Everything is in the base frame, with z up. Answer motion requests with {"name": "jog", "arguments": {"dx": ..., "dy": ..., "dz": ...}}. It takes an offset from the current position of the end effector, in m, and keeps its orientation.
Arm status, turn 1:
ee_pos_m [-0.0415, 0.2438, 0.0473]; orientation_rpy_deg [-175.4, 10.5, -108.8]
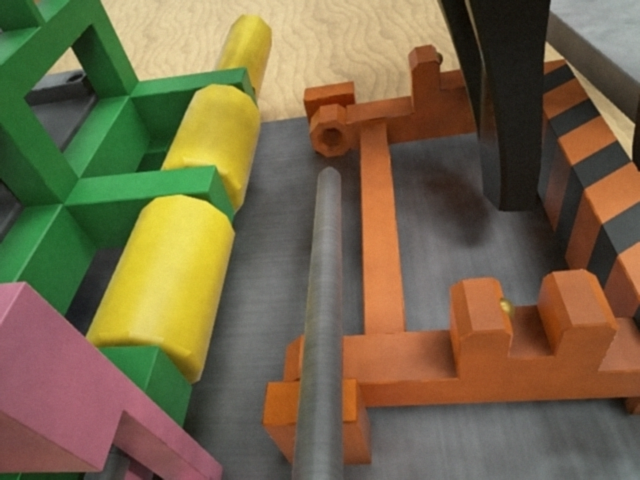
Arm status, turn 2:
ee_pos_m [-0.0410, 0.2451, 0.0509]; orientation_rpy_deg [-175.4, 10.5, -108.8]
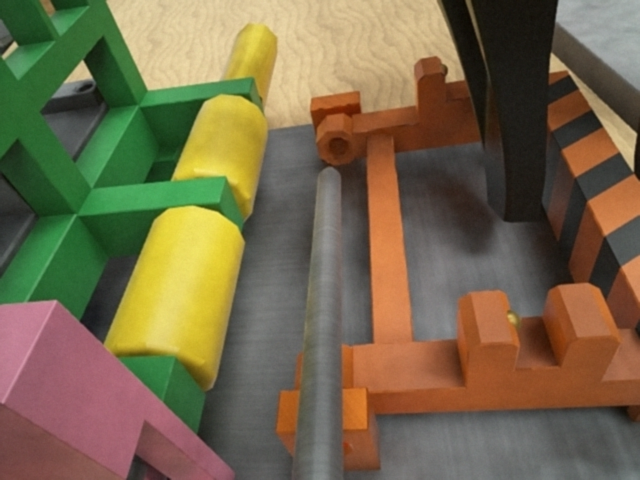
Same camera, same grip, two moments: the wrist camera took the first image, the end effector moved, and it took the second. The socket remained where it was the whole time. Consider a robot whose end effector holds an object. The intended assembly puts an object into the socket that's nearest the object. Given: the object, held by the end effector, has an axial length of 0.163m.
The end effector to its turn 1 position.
{"name": "jog", "arguments": {"dx": -0.0005, "dy": -0.0013, "dz": -0.0036}}
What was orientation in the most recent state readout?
[-175.4, 10.5, -108.8]
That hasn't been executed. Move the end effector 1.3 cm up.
{"name": "jog", "arguments": {"dx": 0.0000, "dy": 0.0000, "dz": 0.0130}}
